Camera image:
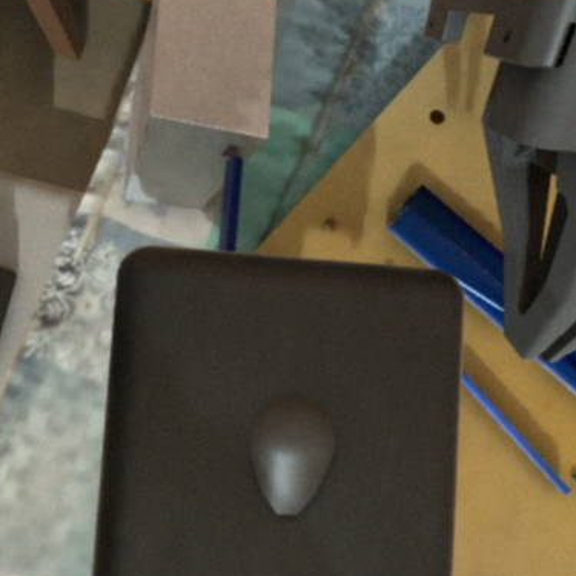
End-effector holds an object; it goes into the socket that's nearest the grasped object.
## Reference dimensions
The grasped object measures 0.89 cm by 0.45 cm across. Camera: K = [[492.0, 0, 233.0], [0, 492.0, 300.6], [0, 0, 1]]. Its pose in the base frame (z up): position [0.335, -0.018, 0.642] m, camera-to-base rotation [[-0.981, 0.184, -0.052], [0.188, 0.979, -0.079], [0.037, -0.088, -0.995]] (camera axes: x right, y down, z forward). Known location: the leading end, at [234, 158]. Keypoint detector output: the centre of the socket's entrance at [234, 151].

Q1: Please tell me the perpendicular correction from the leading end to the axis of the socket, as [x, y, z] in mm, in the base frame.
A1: [0.3, -0.1, 2.0]
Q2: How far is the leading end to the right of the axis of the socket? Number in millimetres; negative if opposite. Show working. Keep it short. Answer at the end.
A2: Leading end at [234, 158], socket at [234, 151]
Gap along the axis ≈ 1.9 mm
Pushed straight in, it lands at [234, 153]
Its miss has a component of 0.8 px right
Scale that way ≈ 2.68 px/mm
Offset = 0.8 / 2.68 = 0.3 mm
So: +0.3
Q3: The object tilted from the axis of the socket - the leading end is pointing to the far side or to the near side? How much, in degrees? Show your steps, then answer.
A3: If it were straight, the object would be seen about 69° from end-on
It's seen about 77° from end-on
Its tail end leans 77 - 69 = 8° to the far side, so its leading end points to the near side
So: Near side, 8°
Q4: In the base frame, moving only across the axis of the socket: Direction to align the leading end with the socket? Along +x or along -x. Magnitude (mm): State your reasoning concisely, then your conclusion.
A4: Move right ≈ -0.3 mm, along [-0.97, 0.25, 0.01]
Move to the far side ≈ -2.0 mm, along [-0.01, 0.00, -1.00]
x: -0.3 × -0.97 + -2.0 × -0.01 = 0.3 mm
So: +x, 0.3 mm
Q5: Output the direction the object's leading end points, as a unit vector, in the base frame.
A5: [-0.26, -0.95, 0.14]
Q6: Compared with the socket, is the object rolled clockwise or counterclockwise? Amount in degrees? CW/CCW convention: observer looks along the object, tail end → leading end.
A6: Unclear from this view: somewhere between 14° clockwise and 17° counterclockwise. I'd look again from closer, or from another side.
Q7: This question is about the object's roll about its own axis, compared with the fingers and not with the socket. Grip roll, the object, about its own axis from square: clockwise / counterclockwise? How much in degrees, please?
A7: Hard to tell from this view: somewhere between 25° clockwise and 5° counterclockwise. A closer look or another angle would help.
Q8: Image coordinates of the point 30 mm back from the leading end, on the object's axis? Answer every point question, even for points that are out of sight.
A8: [227, 239]
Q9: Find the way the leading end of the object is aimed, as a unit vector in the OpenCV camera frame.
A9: [0.08, -1.00, -0.05]
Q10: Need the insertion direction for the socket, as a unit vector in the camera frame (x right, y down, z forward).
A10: [0.06, -0.99, 0.09]
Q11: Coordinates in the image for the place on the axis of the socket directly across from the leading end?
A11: [233, 156]
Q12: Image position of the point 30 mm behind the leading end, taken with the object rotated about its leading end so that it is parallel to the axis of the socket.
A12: [229, 237]
